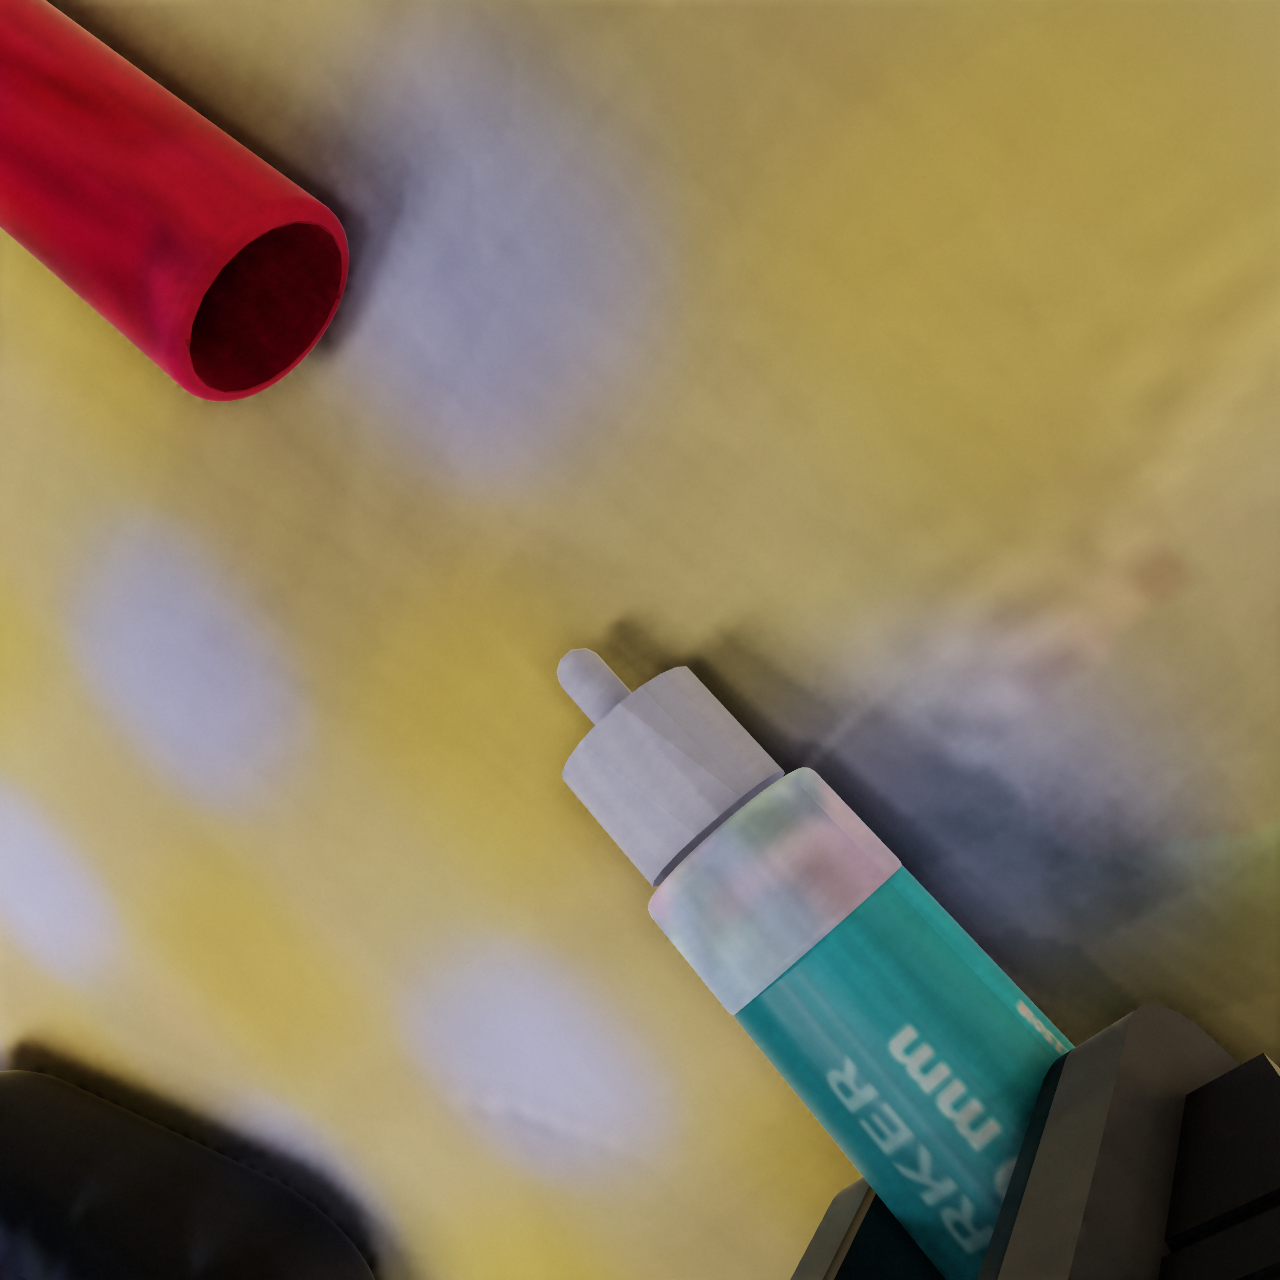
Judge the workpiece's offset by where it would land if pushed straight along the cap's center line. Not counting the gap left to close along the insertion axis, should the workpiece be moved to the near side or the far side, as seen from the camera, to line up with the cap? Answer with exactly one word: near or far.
near

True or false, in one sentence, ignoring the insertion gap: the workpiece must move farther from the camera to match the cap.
False, it must not move farther from the camera.

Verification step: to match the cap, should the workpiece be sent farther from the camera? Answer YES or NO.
NO

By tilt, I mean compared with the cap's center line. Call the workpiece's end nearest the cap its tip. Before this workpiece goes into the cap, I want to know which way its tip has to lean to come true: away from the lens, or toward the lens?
Toward the lens

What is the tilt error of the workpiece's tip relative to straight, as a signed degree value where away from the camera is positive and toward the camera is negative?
+11°

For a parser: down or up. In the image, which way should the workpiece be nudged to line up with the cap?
up

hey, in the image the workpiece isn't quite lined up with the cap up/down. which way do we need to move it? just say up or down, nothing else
up

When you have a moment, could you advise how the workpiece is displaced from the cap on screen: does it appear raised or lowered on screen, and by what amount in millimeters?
Lowered, 6 mm

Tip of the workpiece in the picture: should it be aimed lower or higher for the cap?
lower

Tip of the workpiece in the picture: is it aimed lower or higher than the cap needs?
higher

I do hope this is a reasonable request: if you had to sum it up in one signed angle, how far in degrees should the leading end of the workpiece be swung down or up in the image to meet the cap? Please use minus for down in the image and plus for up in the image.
-8°
